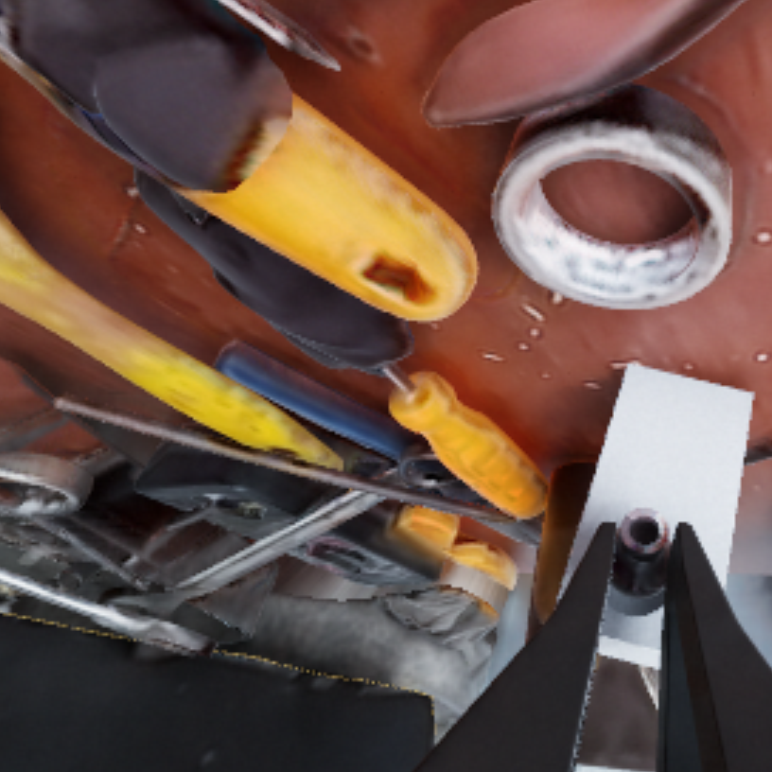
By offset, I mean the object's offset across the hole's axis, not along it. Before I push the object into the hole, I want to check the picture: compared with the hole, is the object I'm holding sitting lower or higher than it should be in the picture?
higher
